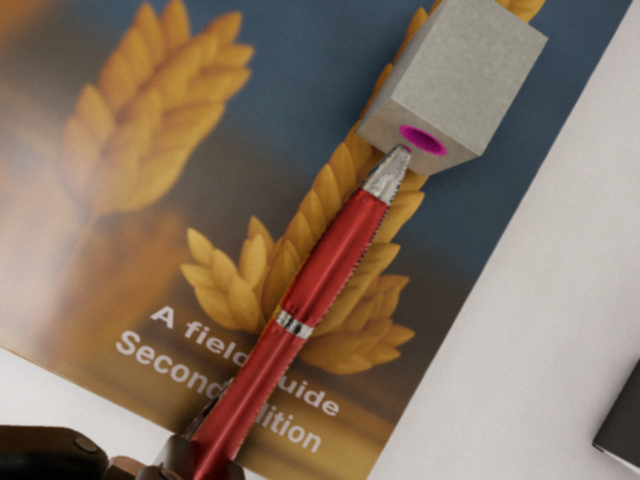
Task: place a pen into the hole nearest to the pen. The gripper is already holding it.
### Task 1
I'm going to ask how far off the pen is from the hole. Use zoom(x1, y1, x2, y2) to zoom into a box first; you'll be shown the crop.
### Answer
zoom(300, 80, 480, 260)
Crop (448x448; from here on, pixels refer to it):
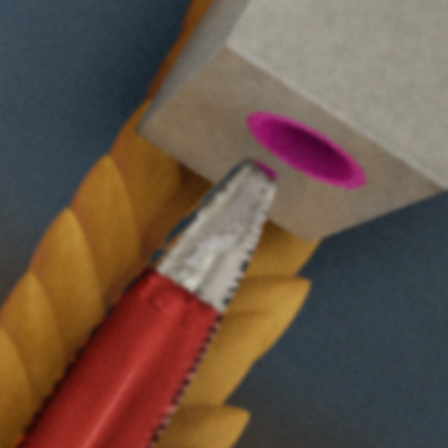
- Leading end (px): [263, 165]
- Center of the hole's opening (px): [305, 150]
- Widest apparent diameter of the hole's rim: 110 px
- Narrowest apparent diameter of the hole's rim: 35 px
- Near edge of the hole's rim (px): [314, 135]
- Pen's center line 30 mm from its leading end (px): [109, 406]
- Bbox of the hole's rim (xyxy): [256, 119, 353, 181]
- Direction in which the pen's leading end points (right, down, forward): [0.53, -0.84, -0.09]
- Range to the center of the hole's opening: 16.1 cm
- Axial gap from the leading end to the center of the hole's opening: 3.1 mm
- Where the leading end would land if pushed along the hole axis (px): [277, 140]
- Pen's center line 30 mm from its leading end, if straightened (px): [118, 410]
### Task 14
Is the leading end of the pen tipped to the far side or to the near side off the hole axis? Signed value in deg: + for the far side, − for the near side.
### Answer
-11
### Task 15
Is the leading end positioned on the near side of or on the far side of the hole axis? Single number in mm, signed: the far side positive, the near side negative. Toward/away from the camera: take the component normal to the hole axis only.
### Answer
1.6
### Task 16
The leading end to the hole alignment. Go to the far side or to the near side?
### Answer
Near side
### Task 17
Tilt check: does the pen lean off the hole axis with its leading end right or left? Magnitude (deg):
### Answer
Right, 2°
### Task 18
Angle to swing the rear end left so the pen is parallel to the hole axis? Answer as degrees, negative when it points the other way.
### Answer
-2
